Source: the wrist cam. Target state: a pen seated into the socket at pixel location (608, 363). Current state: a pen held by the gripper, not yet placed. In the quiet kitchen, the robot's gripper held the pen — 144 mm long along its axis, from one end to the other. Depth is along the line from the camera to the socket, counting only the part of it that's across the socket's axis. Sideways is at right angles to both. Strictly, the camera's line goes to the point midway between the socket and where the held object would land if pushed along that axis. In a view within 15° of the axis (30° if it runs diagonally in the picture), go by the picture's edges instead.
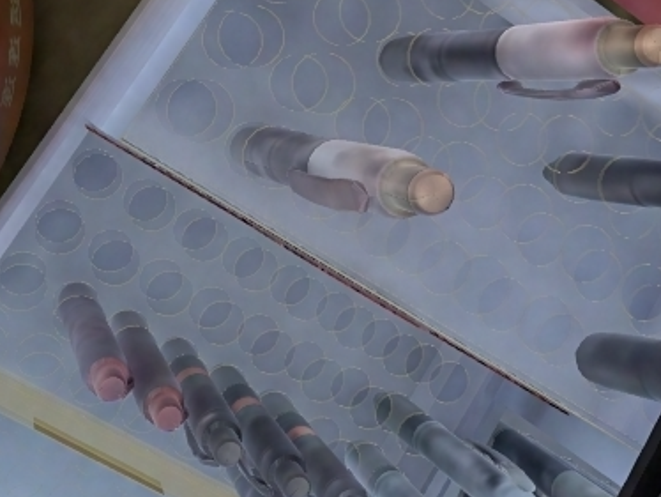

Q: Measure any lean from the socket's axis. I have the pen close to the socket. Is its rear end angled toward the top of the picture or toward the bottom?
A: Top
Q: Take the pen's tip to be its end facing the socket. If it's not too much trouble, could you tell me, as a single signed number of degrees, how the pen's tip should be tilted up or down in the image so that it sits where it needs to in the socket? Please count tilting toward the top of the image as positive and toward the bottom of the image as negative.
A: +4.5°
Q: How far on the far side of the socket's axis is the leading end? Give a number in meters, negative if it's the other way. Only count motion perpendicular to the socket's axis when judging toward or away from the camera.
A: -0.008
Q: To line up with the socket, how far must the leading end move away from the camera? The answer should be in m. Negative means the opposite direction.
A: 0.008
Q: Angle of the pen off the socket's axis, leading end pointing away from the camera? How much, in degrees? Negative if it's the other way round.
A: 10.5
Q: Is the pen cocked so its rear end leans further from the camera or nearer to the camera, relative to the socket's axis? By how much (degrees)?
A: nearer, 10.5°
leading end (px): [582, 354]
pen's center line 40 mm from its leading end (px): [637, 366]
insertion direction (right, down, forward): [-0.37, 0.03, 0.93]
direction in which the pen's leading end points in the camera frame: [-0.26, 0.19, 0.95]
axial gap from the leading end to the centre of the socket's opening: 0.002 m
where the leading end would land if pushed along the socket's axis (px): [579, 352]
